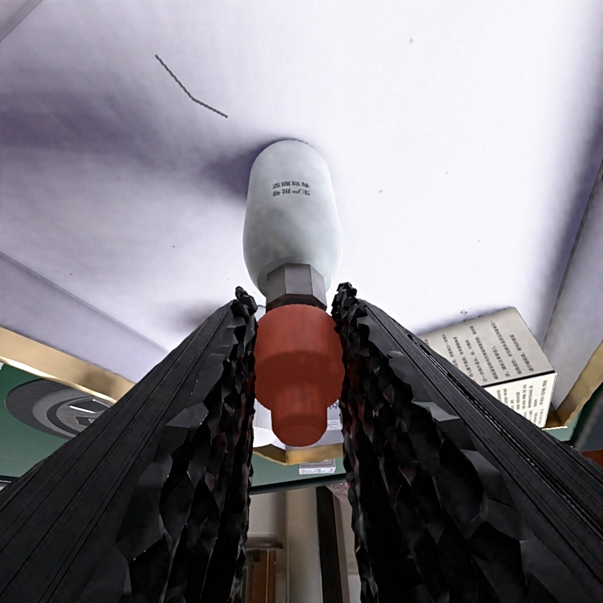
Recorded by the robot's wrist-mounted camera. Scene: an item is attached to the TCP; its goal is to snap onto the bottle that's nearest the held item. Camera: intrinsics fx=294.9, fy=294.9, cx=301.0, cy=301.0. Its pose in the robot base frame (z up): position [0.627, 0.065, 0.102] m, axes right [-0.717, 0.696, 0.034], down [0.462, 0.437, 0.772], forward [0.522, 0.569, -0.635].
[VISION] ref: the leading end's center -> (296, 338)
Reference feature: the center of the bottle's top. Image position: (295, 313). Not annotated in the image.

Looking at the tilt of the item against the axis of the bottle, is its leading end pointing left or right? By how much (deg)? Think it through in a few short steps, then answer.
Leading end at (296, 338)
20 mm back along its center line: (299, 430)
If it were straight, that would be at (299, 440)
The difference has a component of 0.9 px right
At about 6.17 px/mm, that's 0.9 / 6.17 = 0.1 mm
Its tail end leans asin(0.1 / 20) = 0° that way
Final answer: 0°
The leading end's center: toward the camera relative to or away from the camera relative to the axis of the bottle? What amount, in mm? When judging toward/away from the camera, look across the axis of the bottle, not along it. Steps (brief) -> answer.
Leading end at (296, 338), bottle at (295, 313)
Gap along the axis ≈ 6.5 mm
Pushed straight on, it lands at (295, 314)
Its miss has a component of 0.6 px away from the camera
Scale that way ≈ 2.69 px/mm
Offset = 0.6 / 2.69 = 0.2 mm
Final answer: away, 0.2 mm
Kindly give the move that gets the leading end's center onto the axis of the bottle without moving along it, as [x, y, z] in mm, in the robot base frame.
[-0.1, -0.2, 0.0]
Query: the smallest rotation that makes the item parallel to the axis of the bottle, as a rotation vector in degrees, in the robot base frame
[-9, 9, 0]
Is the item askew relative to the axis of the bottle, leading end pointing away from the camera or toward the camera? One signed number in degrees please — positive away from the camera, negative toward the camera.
+12
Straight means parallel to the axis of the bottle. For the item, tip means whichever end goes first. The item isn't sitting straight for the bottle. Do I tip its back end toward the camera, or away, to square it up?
Away
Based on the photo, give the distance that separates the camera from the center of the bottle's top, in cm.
6.6 cm
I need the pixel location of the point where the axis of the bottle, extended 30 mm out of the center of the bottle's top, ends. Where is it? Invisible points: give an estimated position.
(299, 464)
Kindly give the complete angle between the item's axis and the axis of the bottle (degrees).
12°
